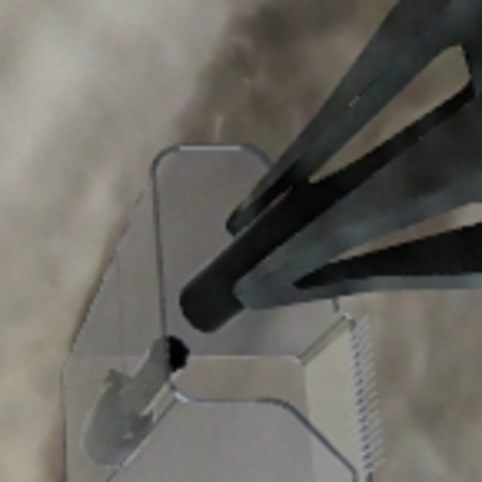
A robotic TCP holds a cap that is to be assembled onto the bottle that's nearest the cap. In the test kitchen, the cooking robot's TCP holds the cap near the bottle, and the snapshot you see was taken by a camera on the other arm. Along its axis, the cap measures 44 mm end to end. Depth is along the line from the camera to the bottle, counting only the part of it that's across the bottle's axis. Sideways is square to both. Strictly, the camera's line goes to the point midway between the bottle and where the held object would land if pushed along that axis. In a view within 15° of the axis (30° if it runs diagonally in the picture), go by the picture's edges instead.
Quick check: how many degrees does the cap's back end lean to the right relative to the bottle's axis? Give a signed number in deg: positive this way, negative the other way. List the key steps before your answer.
Leading end at (203, 306)
30 mm back along its center line: (274, 244)
If it were straight, that would be at (249, 243)
The difference has a component of 21.5 px to the right
At about 3.29 px/mm, that's 21.5 / 3.29 = 6.5 mm
Its back end leans asin(6.5 / 30) = 13° that way, so its leading end points to the left
Answer: 13
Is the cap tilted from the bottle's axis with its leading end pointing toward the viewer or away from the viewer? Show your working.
If it were straight, the cap would be seen about 41° from end-on
It's seen about 53° from end-on
Its back end leans 53 - 41 = 12° away from the viewer, so its leading end points toward the viewer
Answer: Toward
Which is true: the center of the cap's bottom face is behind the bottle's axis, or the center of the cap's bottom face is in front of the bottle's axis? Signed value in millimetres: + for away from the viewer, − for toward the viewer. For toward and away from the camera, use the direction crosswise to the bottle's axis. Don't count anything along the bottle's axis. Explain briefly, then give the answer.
Leading end at (203, 306), bottle at (169, 353)
Gap along the axis ≈ 24.6 mm
Pushed straight on, it lands at (174, 347)
Its miss has a component of 7.8 px away from the viewer
Scale that way ≈ 2.39 px/mm
Offset = 7.8 / 2.39 = 3.3 mm
Answer: 3.3
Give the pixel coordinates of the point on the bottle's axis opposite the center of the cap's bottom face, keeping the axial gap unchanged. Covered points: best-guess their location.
(197, 313)
